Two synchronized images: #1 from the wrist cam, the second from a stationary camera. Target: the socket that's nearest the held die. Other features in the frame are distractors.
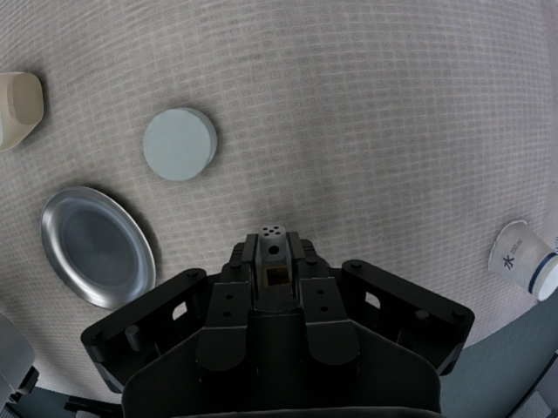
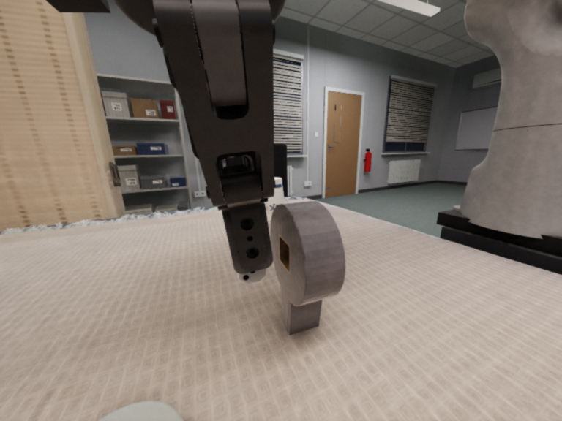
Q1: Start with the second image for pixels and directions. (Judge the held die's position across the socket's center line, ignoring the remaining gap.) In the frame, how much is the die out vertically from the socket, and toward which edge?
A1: 4.2 mm, toward the bottom edge

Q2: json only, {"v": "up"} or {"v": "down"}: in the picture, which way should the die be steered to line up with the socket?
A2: {"v": "up"}

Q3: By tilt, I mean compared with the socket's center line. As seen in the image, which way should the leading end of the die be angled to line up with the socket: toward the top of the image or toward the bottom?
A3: top

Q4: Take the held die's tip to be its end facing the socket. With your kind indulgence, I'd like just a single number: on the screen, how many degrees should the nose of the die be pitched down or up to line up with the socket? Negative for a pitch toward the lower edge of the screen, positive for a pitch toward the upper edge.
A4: +5.3°

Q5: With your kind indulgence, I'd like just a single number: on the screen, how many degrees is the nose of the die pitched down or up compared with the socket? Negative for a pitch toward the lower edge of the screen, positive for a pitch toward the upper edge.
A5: -5.3°
